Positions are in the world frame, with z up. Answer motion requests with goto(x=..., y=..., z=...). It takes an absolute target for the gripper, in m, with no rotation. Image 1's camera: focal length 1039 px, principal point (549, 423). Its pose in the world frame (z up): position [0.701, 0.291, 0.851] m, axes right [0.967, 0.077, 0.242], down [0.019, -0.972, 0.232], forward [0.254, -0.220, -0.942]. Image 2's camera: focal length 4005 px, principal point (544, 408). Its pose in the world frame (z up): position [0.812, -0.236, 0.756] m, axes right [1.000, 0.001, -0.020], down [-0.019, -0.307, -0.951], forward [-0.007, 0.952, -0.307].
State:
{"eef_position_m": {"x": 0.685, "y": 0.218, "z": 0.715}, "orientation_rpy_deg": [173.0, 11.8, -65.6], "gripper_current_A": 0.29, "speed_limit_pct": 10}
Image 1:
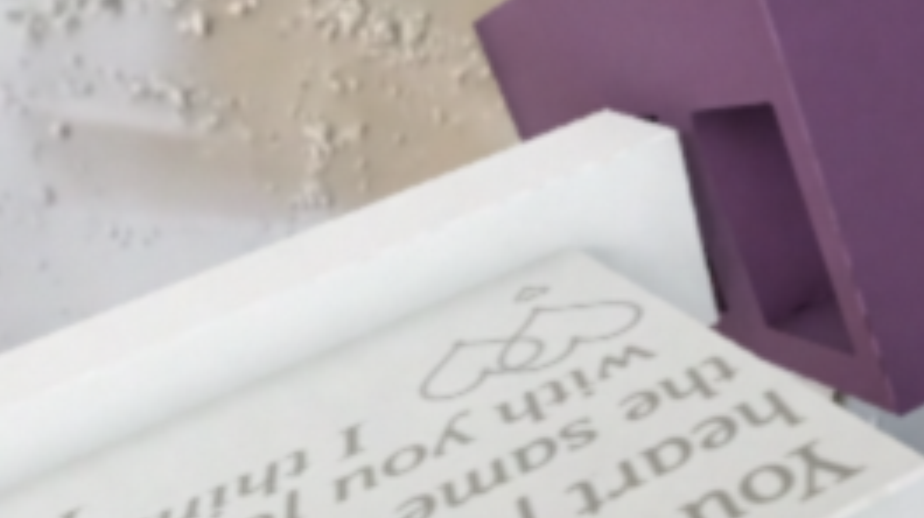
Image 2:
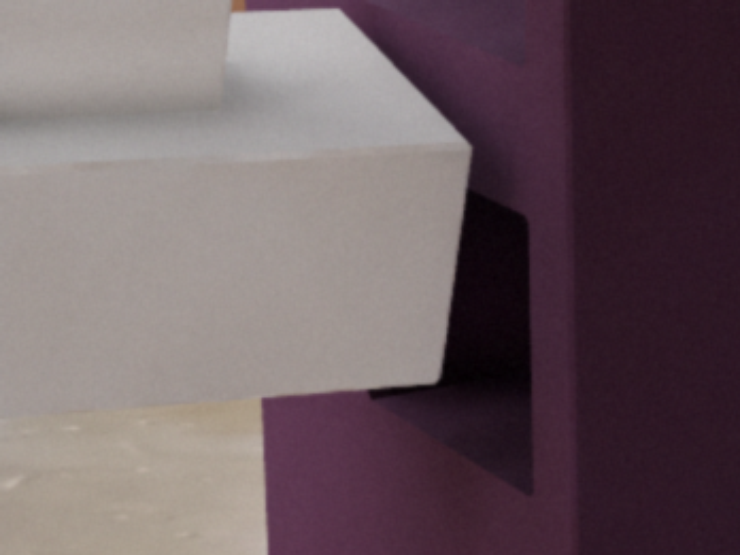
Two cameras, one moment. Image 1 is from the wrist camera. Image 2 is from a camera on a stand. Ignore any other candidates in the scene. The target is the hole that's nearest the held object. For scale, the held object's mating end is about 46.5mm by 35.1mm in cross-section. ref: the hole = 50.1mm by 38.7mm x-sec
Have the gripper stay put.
goto(x=0.685, y=0.218, z=0.715)

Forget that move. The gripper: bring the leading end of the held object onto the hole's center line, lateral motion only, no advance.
goto(x=0.687, y=0.215, z=0.698)
